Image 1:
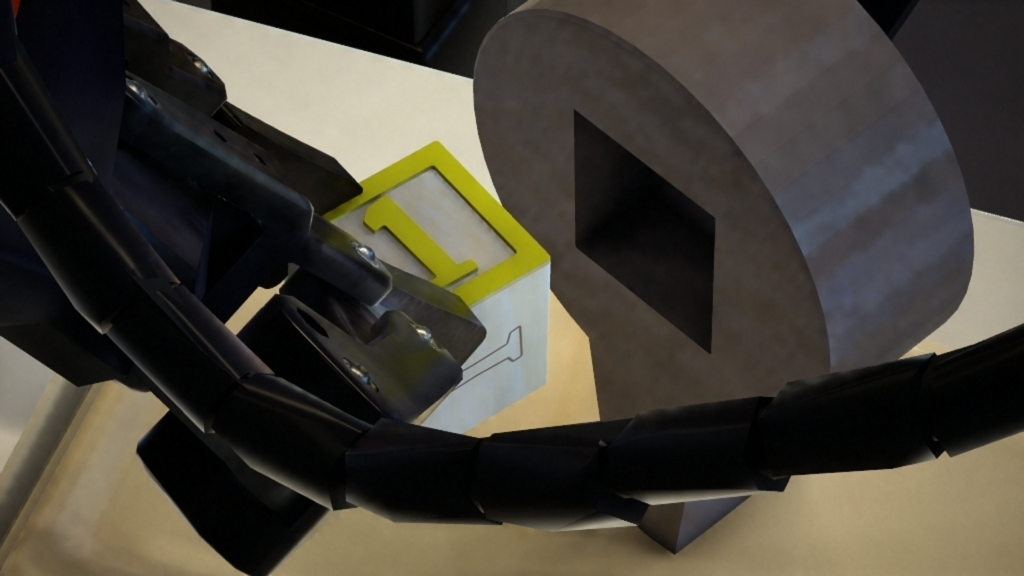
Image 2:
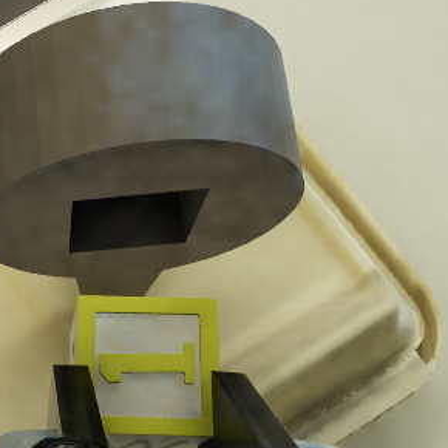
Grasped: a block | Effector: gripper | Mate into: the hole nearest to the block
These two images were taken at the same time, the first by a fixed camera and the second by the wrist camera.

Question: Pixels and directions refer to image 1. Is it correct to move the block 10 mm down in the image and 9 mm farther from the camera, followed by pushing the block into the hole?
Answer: No. Swing the block's tail end 6 deg down in the image and 2 deg closer to the camera, pivoting on its leading end. Then make that move, and push it straight in.
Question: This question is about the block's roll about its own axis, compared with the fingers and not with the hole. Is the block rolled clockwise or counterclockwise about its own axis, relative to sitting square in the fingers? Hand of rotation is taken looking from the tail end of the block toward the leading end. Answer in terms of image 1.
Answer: counterclockwise
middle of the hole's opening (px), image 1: (643, 233)
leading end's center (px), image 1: (493, 262)
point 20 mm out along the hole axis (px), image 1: (551, 300)
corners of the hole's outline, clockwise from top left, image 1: (573, 108), (715, 218), (711, 355), (575, 247)
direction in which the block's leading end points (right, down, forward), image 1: [0.80, -0.46, 0.38]
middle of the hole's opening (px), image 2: (133, 223)
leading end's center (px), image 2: (136, 318)
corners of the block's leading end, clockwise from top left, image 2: (77, 295), (217, 298), (187, 339), (69, 336)
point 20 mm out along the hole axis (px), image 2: (142, 299)
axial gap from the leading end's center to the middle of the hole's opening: 28 mm
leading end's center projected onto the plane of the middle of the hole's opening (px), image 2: (123, 203)
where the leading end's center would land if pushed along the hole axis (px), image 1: (627, 166)
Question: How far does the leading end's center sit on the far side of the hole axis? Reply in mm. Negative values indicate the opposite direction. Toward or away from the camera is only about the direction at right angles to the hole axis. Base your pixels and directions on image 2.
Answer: -13
